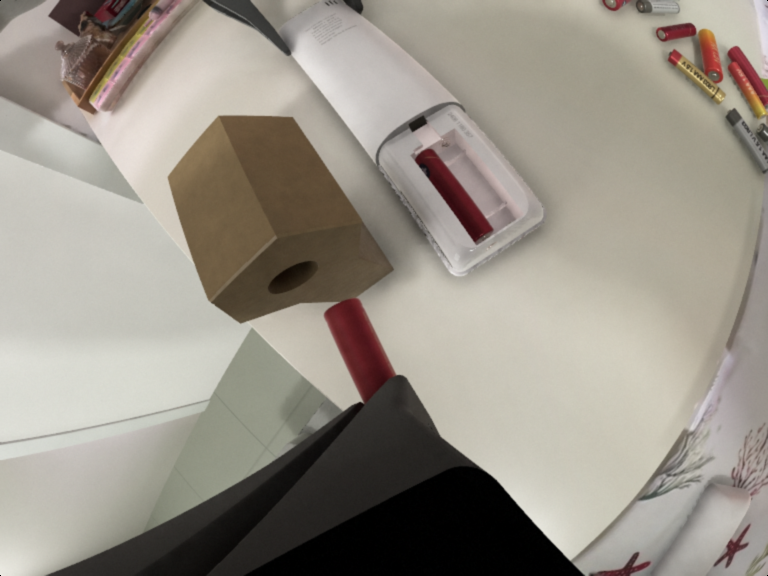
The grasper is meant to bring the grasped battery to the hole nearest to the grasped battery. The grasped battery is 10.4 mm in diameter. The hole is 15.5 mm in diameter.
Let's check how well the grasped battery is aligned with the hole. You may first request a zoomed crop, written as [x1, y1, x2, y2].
[250, 170, 480, 400]
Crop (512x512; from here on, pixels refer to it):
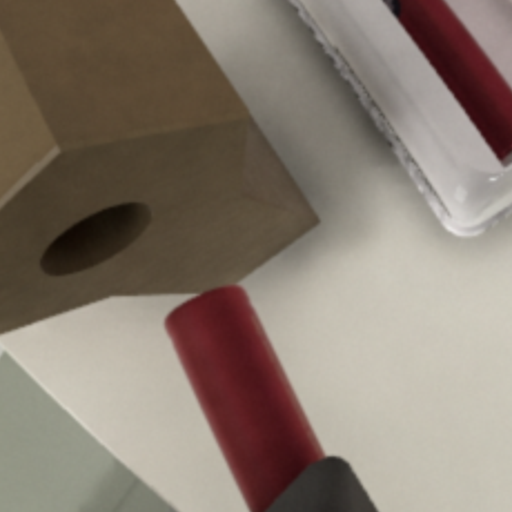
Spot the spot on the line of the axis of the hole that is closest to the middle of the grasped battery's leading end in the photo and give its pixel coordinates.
(150, 336)
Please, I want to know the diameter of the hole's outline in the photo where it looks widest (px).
126
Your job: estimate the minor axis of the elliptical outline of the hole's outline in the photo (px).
47
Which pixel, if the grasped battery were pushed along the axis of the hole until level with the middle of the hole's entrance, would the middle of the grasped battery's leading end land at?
(145, 204)
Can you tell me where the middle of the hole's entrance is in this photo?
(97, 240)
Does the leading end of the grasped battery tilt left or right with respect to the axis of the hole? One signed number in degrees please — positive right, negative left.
5.8
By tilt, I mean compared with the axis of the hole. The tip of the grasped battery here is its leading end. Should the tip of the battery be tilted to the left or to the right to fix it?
The tip should be tilted to the left.
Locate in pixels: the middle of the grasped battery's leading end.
(201, 301)
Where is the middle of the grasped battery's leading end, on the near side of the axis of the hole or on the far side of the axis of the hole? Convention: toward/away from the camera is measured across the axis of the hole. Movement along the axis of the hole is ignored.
Near side
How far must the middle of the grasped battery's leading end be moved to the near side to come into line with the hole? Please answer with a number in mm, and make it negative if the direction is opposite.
-2.3
